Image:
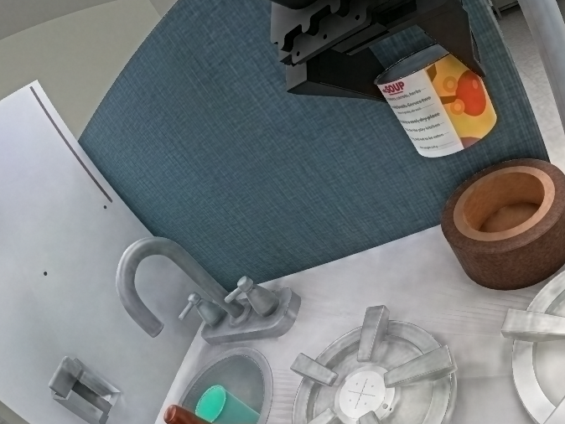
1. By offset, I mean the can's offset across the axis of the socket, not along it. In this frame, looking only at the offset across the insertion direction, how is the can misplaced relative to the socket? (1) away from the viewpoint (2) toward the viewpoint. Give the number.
1

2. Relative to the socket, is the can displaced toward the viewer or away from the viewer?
Away from the viewer

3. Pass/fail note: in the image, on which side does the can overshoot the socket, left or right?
Left
